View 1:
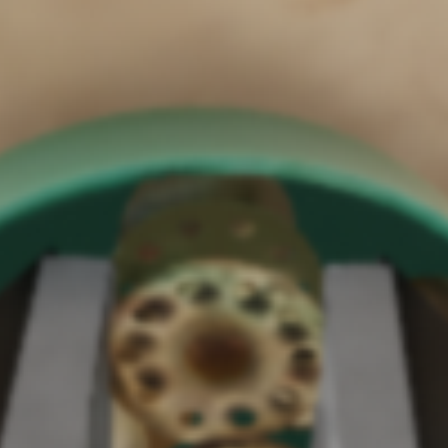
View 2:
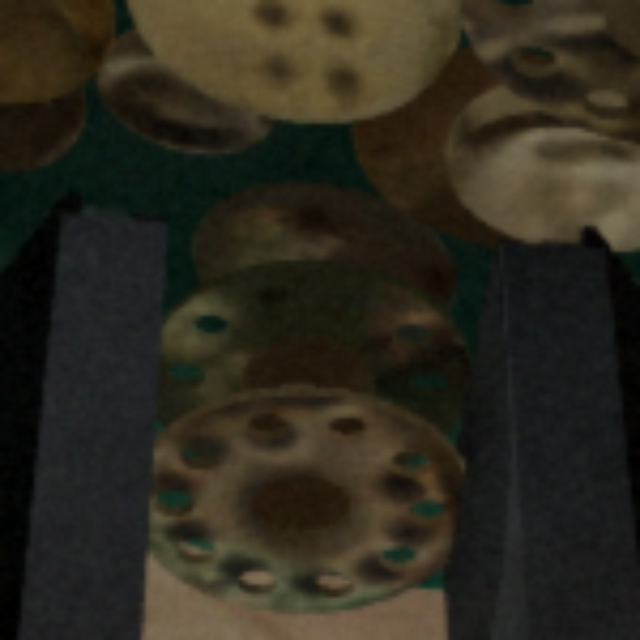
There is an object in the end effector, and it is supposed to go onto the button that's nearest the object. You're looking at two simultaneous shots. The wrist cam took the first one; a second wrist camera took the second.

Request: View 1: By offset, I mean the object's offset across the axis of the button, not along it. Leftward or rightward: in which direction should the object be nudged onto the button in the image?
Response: Rightward
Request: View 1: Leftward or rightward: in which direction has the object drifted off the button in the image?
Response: Leftward
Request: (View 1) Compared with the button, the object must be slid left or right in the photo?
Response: Right
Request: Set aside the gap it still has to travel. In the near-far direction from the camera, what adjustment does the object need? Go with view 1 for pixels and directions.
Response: Move it nearer the camera.
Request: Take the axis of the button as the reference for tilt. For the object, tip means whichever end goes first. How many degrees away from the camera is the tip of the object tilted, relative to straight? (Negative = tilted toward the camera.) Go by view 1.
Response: -9.1°
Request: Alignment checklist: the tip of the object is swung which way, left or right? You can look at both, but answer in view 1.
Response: right
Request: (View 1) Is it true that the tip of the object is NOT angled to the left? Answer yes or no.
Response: yes
